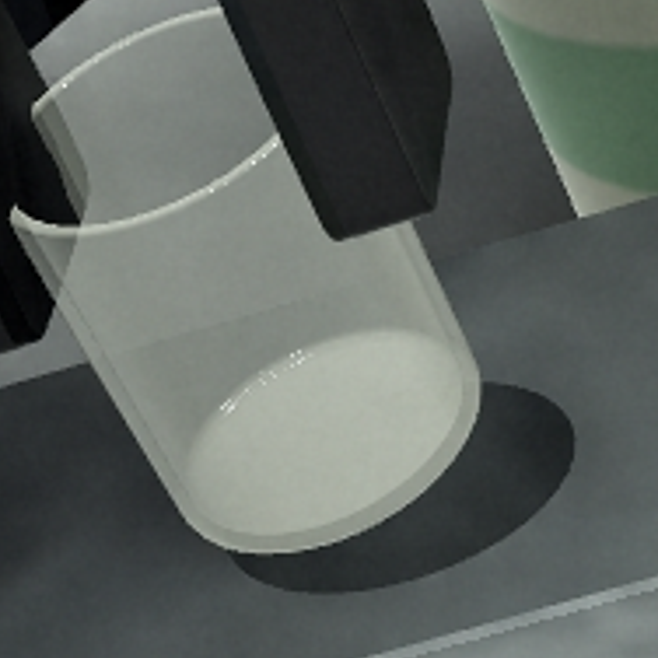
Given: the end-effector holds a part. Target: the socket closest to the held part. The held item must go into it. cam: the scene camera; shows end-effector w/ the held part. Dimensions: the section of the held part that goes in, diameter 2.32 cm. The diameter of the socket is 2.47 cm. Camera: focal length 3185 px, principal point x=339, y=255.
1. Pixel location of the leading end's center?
x=332, y=443
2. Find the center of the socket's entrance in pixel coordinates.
x=398, y=483
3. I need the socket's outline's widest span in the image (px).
365
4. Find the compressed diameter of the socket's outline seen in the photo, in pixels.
183
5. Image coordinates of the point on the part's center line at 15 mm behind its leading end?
x=244, y=279
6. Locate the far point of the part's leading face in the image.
x=300, y=356
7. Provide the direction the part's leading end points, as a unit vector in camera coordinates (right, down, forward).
[0.38, 0.75, 0.53]
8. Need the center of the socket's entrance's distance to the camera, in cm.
21.6 cm
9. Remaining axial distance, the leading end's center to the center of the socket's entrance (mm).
2.0 mm
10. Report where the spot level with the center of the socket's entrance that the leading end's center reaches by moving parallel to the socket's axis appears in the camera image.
x=340, y=467
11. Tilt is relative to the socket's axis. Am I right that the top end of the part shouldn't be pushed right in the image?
No
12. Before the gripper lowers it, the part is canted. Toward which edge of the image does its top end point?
Left
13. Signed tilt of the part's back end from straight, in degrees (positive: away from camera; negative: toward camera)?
-7°
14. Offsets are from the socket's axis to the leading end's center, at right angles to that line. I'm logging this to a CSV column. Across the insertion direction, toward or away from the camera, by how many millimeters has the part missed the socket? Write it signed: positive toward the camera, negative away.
-4.7
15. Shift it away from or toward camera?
Toward
